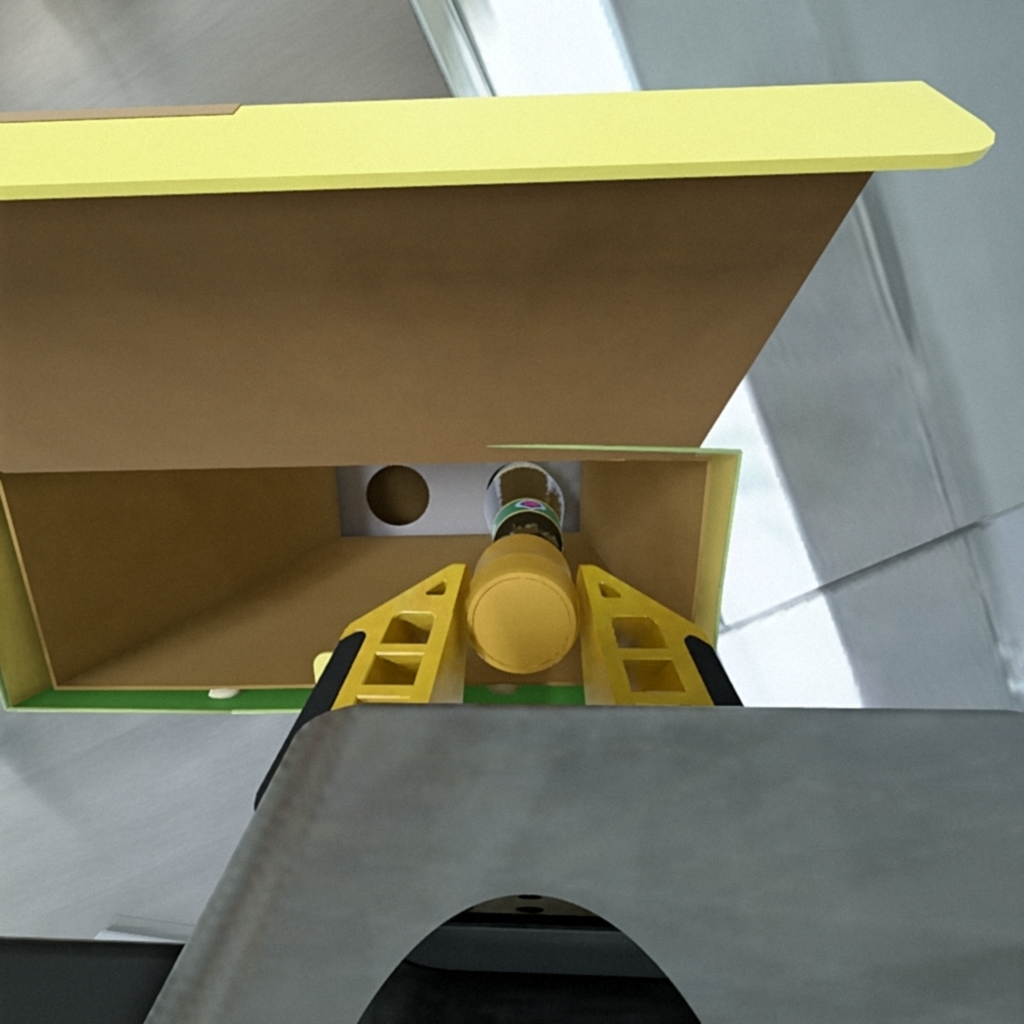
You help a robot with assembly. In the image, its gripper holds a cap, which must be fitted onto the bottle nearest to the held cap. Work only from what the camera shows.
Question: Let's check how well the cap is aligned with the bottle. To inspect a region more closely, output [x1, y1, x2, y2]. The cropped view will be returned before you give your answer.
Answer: [470, 490, 630, 650]
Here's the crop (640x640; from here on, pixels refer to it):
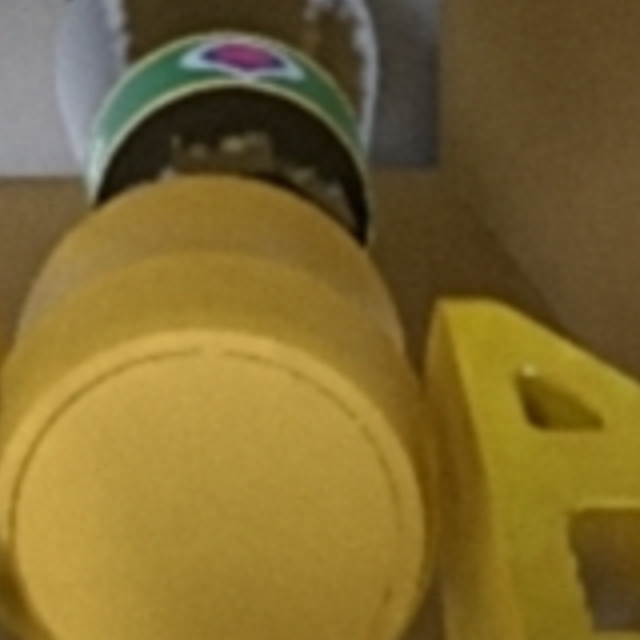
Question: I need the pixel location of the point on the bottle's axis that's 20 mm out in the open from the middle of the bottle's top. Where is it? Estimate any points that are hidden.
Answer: (245, 364)
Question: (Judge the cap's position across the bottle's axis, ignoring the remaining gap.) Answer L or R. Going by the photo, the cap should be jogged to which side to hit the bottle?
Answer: R
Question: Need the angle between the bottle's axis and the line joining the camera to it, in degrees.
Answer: 18
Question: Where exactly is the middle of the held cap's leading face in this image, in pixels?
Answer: (209, 358)
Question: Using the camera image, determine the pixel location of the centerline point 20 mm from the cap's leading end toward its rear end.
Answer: (207, 452)
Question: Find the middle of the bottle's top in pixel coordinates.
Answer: (239, 297)
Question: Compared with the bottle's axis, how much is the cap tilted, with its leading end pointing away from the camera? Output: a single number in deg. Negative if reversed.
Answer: -1
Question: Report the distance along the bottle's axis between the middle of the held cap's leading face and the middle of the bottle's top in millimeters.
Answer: 25.0 mm
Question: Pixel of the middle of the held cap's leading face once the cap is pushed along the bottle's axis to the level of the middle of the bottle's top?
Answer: (206, 275)
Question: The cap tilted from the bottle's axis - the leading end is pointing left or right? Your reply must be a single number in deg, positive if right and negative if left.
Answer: 1
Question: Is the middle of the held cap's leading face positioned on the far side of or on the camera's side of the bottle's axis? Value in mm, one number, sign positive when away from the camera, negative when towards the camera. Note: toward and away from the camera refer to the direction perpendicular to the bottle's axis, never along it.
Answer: -2.7
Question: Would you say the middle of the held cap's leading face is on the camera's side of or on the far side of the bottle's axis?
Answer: Camera's side
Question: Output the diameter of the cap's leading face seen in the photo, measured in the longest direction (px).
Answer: 380
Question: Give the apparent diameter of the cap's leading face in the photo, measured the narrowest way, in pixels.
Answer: 358
